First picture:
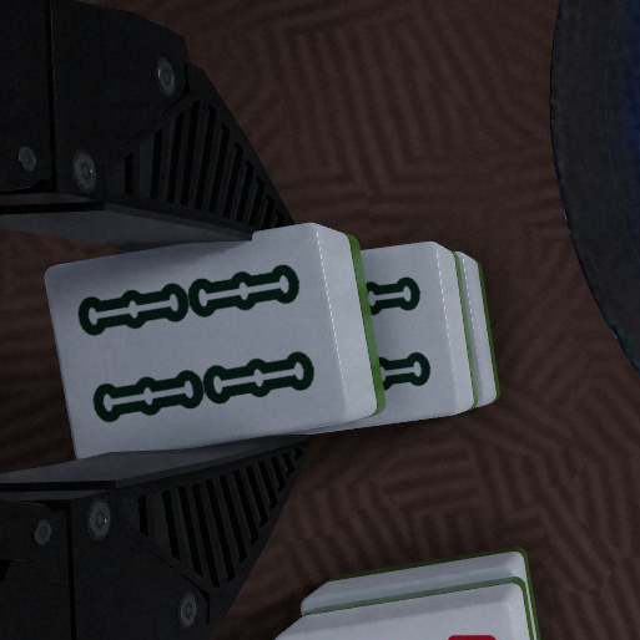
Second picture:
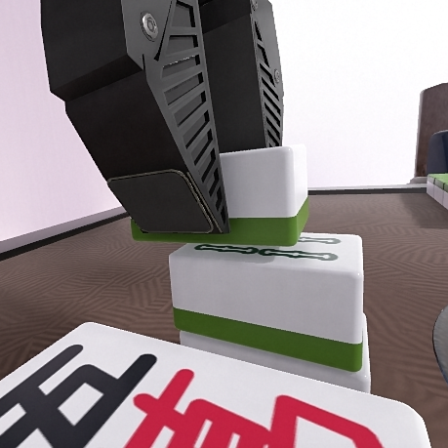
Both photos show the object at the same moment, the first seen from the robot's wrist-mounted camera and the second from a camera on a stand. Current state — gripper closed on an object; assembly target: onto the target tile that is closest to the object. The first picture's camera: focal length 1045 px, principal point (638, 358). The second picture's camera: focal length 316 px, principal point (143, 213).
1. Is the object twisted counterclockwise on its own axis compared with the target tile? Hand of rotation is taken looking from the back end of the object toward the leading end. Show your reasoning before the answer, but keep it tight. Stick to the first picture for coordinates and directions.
Across its leading end, its midline runs from (235, 254) to (266, 432)
Matched to the target tile, that would run from (238, 254) to (263, 433)
So it's rolled about 2° counterclockwise
=> yes
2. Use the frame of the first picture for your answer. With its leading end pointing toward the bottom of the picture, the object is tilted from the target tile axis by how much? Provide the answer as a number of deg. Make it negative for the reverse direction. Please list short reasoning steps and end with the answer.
Leading end at (250, 343)
20 mm back along its center line: (207, 344)
If it were straight, that would be at (210, 342)
The difference has a component of 1.4 px toward the bottom of the picture
At about 5.6 px/mm, that's 1.4 / 5.6 = 0.2 mm
Its back end leans asin(0.2 / 20) = 1° that way, so its leading end points toward the top of the picture
=> -1
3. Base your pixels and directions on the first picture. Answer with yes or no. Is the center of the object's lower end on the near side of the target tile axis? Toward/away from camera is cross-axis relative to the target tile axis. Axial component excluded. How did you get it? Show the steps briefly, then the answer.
The first picture: leading end at (250, 343), target tile at (328, 343)
The second picture: leading end at (221, 230), target tile at (264, 244)
Let g be the gap along the axis, d the offset away from the first picture's camera, and s the offset downward in the first picture
s ≈ 0.6 mm
In the first picture it looks 14.6 mm out along the axis: 0.28 g + 0.96 d = 14.6
In the second picture it looks 4.6 mm out along the axis: 0.96 g + 0.11 d - 0.25 s = 4.6
Solving: g = 3.3 mm, d = 14.2 mm
=> no
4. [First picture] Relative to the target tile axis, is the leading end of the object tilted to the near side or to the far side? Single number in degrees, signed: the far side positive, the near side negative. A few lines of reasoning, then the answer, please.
Leading end at (250, 343)
20 mm back along its center line: (207, 344)
If it were straight, that would be at (210, 342)
The difference has a component of 2.4 px to the far side
At about 5.63 px/mm, that's 2.4 / 5.63 = 0.4 mm
Its back end leans asin(0.4 / 20) = 1° that way, so its leading end points to the near side
=> -1
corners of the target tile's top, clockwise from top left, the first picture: (193, 271), (439, 238), (463, 414), (217, 447)
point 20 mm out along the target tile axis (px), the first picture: (296, 341)
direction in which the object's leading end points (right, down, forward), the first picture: [0.01, -0.02, 1.00]
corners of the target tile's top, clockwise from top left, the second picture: (165, 254), (209, 227), (362, 233), (364, 274)
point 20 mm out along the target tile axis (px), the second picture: (262, 178)
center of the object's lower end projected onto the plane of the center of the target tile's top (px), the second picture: (221, 239)
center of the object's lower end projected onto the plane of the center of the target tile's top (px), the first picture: (257, 343)
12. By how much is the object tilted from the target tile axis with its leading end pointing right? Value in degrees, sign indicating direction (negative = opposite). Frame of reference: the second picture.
1
